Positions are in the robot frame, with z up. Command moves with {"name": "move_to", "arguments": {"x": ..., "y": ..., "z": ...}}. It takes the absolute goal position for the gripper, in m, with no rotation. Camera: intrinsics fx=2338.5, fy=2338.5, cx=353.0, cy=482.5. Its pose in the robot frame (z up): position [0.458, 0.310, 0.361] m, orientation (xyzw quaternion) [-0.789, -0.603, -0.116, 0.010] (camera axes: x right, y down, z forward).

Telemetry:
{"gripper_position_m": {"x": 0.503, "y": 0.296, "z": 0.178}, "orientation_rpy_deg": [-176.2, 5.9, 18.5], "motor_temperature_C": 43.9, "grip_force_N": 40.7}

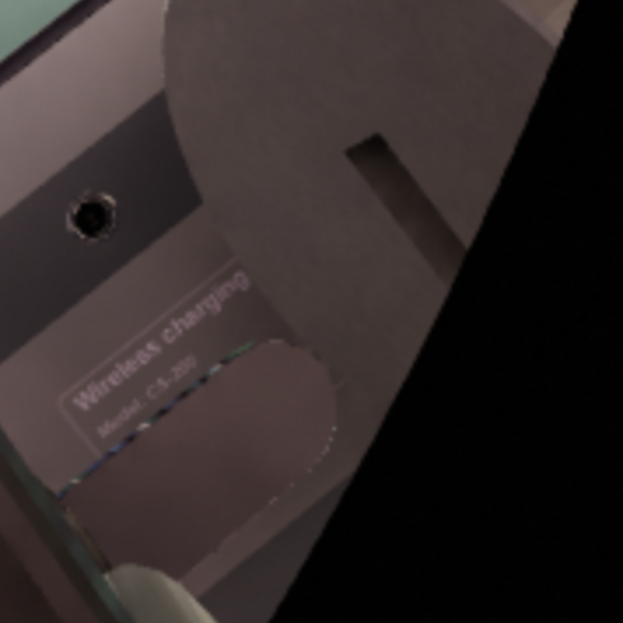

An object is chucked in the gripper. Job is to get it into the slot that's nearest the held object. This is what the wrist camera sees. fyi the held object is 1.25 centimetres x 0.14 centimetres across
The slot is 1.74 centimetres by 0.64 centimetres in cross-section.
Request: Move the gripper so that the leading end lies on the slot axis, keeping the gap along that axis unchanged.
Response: {"name": "move_to", "arguments": {"x": 0.499, "y": 0.295, "z": 0.180}}

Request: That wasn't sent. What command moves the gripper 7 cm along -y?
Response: {"name": "move_to", "arguments": {"x": 0.503, "y": 0.226, "z": 0.178}}
